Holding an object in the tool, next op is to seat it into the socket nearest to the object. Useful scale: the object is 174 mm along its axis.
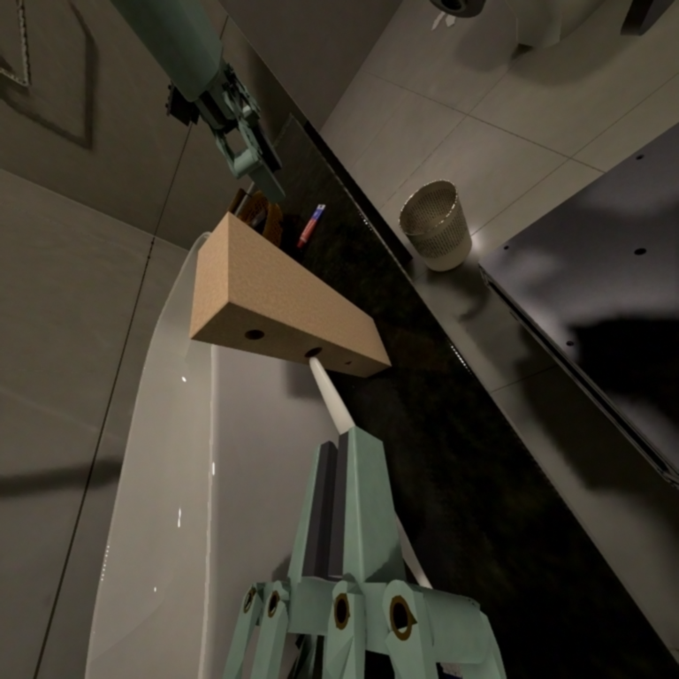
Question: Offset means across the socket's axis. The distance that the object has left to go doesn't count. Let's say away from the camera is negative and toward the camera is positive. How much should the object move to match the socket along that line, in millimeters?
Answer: +4.6 mm
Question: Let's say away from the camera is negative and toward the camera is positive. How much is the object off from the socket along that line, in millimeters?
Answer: -4.6 mm
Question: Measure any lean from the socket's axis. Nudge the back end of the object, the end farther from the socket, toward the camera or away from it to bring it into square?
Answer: Toward the camera
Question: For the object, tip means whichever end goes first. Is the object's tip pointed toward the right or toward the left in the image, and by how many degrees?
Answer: Toward the left, 14.0°
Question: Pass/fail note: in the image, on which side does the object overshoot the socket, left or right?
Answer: Left
